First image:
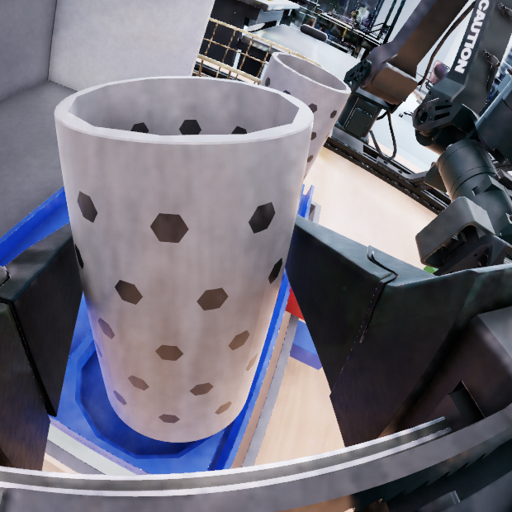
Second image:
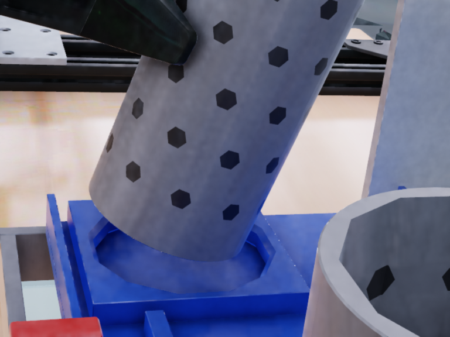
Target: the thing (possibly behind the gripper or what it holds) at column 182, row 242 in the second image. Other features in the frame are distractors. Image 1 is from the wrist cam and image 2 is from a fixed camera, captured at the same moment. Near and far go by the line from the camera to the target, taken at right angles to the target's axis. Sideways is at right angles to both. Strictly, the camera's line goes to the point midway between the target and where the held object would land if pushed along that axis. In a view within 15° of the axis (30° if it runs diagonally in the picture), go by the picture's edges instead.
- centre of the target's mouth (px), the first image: (153, 385)
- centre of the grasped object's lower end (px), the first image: (177, 377)
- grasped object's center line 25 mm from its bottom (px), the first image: (179, 340)
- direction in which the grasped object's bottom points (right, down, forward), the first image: [0.00, 0.83, 0.55]
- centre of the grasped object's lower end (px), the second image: (166, 213)
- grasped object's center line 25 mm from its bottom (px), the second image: (194, 152)
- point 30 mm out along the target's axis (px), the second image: (189, 167)
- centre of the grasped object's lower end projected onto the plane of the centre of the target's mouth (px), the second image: (163, 246)
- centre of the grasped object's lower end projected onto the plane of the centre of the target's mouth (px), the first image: (169, 389)

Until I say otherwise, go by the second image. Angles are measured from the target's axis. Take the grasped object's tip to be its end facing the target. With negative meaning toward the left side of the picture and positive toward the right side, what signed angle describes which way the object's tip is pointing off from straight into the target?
-17°

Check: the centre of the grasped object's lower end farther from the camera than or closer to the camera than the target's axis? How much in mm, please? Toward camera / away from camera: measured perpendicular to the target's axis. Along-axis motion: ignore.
4 mm closer

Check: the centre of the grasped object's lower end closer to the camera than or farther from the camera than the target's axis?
closer

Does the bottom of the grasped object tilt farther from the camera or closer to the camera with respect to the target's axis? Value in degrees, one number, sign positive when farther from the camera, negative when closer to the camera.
-1
